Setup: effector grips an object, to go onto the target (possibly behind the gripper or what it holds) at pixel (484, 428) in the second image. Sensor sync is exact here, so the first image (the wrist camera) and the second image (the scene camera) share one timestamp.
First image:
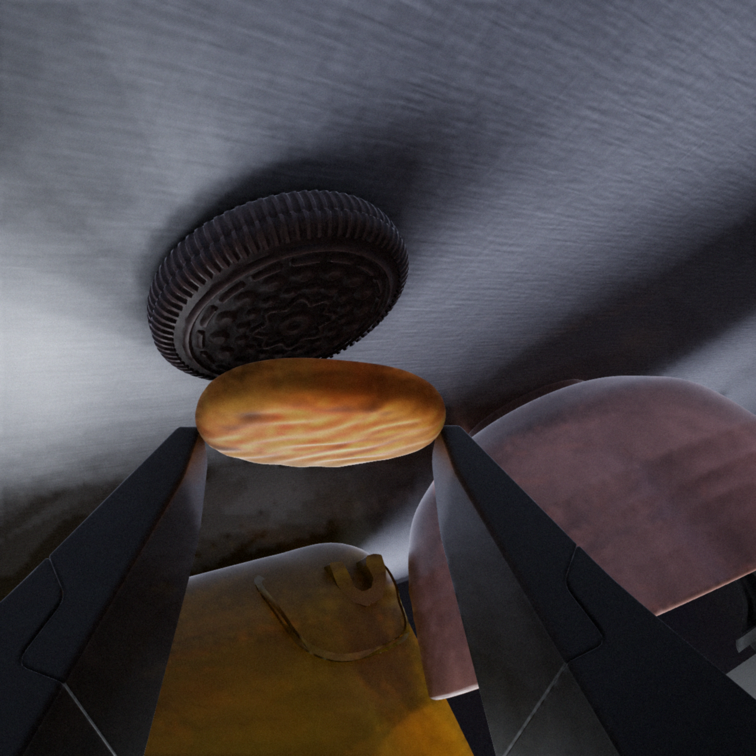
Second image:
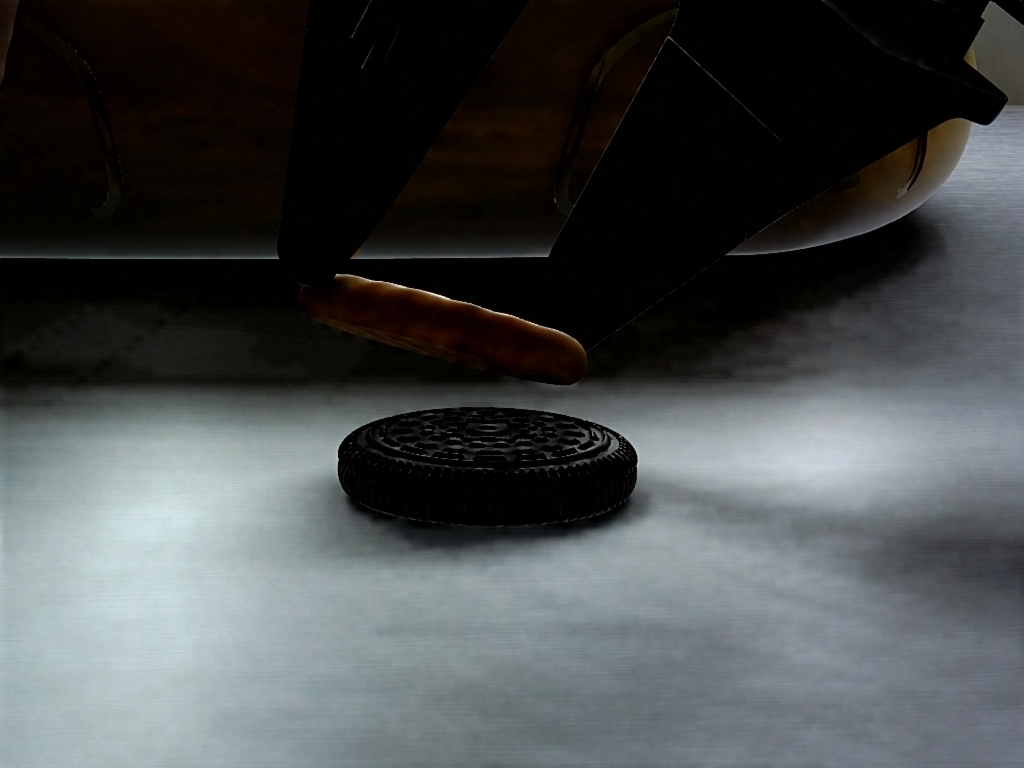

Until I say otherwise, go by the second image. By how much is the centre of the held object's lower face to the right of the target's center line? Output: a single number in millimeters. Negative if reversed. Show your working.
Leading end at [438, 352], target at [484, 428]
Gap along the axis ≈ 9.1 mm
Pushed straight on, it lands at [438, 411]
Its miss has a component of 46.5 px left
Scale that way ≈ 6.75 px/mm
Offset = 46.5 / 6.75 = 6.9 mm
Answer: -6.9

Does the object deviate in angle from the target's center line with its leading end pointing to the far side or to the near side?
near side

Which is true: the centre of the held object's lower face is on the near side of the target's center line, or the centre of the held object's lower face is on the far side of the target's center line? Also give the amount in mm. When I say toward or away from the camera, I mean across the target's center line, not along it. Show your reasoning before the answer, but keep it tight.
The second image: leading end at [438, 352], target at [484, 428]
The first image: leading end at [320, 402], target at [300, 323]
Let g be the gap along the axis, d the offset away from the second image's camera, and s the offset to the right in the second image
s ≈ -6.9 mm
In the second image it looks 11.3 mm out along the axis: 0.97 g + 0.23 d = 11.3
In the first image it looks -2.1 mm across the axis (right is positive): -0.68 d - 0.73 s = -2.1
Solving: g = 9.2 mm, d = 10.5 mm
Answer: 10.5 mm to the far side

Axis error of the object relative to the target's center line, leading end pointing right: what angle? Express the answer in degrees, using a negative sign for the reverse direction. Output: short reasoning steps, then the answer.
Leading end at [438, 352]
10 mm back along its center line: [456, 287]
If it were straight, that would be at [439, 286]
The difference has a component of 16.4 px right
At about 6.72 px/mm, that's 16.4 / 6.72 = 2.4 mm
Its tail end leans asin(2.4 / 10) = 14° that way, so its leading end points left
Answer: -14
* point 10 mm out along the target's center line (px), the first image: [321, 374]
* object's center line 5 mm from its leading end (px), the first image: [320, 429]
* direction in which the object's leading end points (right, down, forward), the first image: [-0.04, -0.93, 0.38]
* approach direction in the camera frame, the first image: [-0.38, -0.84, 0.39]
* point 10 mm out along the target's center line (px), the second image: [485, 362]
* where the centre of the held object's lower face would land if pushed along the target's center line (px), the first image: [303, 359]
